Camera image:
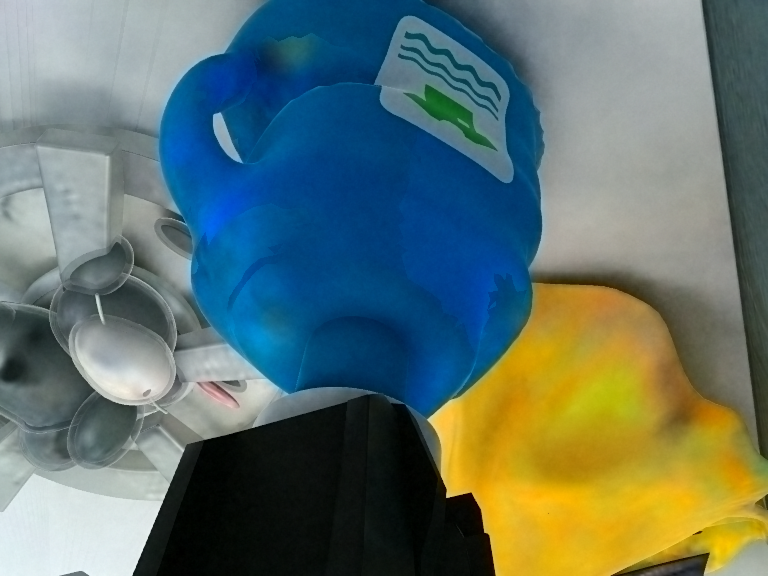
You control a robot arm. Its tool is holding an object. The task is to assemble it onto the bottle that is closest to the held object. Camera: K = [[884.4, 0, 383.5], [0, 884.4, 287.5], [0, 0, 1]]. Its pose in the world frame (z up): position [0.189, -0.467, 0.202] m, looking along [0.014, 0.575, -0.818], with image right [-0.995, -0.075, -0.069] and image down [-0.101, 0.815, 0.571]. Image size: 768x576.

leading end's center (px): [346, 442]
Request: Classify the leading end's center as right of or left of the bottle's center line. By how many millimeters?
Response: 0 mm
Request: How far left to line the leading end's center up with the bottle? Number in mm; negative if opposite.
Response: 0
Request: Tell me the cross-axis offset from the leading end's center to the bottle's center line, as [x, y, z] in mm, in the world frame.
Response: [0.4, 0.0, 0.0]
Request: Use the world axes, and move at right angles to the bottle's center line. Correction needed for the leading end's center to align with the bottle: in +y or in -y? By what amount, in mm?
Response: 0 mm
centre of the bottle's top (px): [347, 415]
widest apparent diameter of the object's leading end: 190 px
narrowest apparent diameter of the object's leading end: 107 px
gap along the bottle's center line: 5 mm
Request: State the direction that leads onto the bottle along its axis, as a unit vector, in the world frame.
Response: [0.00, 0.00, -1.00]
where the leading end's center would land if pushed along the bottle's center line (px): [350, 415]
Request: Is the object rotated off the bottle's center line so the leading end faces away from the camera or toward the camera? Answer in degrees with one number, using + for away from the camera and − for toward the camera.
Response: -11
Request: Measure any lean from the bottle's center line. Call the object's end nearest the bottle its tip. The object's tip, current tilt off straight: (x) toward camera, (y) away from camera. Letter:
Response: x
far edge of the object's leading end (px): [338, 491]
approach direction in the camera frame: [0.07, -0.57, 0.82]
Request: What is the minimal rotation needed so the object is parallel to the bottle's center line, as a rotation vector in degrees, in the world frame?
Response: [11, 1, 0]
